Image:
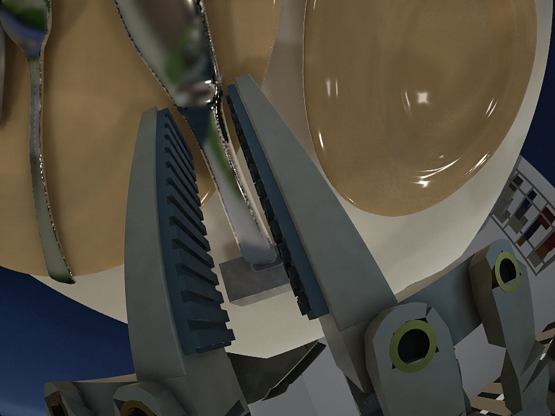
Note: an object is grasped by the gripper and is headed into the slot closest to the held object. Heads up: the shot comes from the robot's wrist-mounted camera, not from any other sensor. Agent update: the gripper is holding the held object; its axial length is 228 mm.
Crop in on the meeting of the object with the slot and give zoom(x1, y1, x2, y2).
zoom(230, 190, 330, 290)
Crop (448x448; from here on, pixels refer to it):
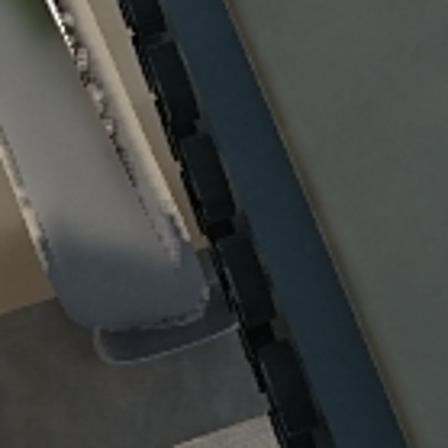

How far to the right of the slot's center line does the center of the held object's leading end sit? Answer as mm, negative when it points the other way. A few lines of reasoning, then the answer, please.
Leading end at (144, 319), slot at (173, 322)
Gap along the axis ≈ 0.5 mm
Pushed straight in, it lands at (144, 320)
Its miss has a component of 28.1 px to the left
Scale that way ≈ 7.15 px/mm
Offset = 28.1 / 7.15 = 3.9 mm
Final answer: -3.9

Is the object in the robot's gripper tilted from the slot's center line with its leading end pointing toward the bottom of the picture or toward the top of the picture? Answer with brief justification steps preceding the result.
Leading end at (144, 319)
50 mm back along its center line: (68, 138)
If it were straight, that would be at (94, 192)
The difference has a component of 55.4 px toward the top of the picture
At about 9.57 px/mm, that's 55.4 / 9.57 = 5.8 mm
Its rear end leans asin(5.8 / 50) = 7° that way, so its leading end points toward the bottom of the picture
Final answer: Down

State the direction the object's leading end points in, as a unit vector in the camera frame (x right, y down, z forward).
[0.09, 0.55, 0.83]

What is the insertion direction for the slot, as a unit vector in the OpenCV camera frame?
[0.04, 0.45, 0.89]

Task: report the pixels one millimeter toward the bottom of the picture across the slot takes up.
6.9

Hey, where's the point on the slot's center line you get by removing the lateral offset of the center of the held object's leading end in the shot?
(172, 321)

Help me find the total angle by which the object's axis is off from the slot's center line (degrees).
7°
